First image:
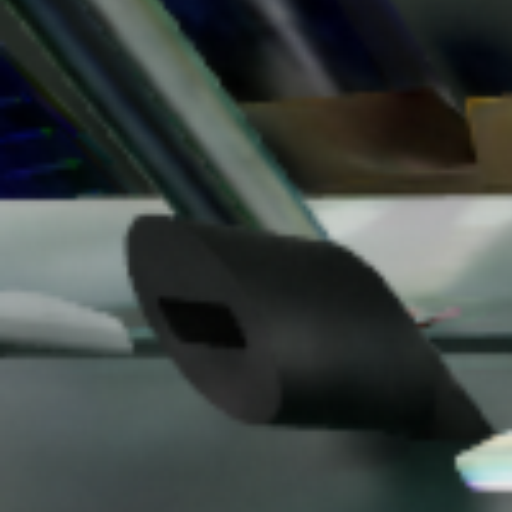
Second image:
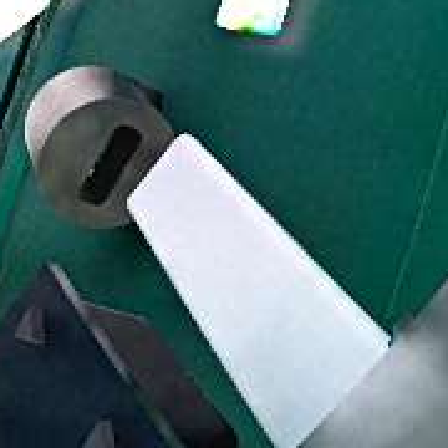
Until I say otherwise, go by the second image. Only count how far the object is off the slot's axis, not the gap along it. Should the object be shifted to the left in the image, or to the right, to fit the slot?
It should be shifted to the left.
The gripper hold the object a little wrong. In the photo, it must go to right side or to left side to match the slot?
Left side
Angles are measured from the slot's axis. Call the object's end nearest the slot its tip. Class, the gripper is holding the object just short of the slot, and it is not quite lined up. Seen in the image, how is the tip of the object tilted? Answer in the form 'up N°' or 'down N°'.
down 2°
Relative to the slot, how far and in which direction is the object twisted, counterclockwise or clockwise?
It's twisted 8° clockwise.
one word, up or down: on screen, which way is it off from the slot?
up
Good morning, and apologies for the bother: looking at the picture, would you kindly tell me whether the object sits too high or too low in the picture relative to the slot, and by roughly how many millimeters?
Too high, by 12.5 mm
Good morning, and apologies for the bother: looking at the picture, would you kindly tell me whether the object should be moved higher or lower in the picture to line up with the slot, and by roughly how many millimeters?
Lower, by 12.5 mm
